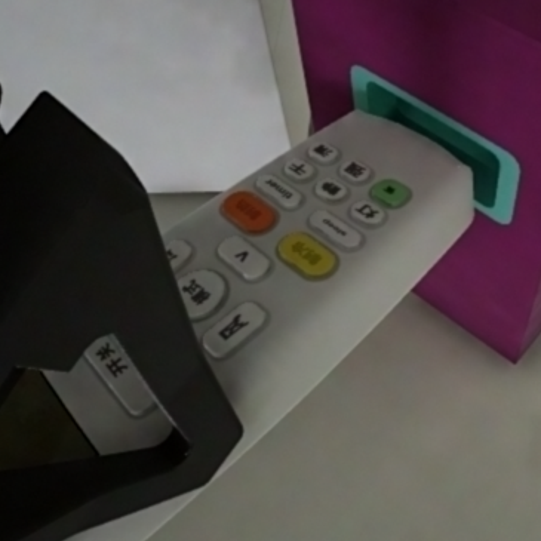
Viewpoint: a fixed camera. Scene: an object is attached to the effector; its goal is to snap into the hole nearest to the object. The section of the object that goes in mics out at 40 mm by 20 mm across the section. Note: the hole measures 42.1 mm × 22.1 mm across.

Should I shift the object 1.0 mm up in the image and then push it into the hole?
Not yet. Swing the object's tail end 5 degrees down in the image and 2 degrees away from the camera, pivoting on its leading end. Roll it 9 degrees clockwise, as seen from its tail end. Then make that move, and guide it straight in.

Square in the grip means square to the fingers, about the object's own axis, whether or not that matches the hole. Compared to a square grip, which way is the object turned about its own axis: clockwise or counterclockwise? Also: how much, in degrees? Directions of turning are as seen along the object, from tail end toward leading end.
Clockwise, 1 degree
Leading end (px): (420, 158)
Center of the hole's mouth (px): (429, 144)
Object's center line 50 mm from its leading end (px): (266, 280)
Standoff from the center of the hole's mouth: 5.0 mm
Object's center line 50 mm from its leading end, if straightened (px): (277, 295)
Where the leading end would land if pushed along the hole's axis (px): (433, 146)
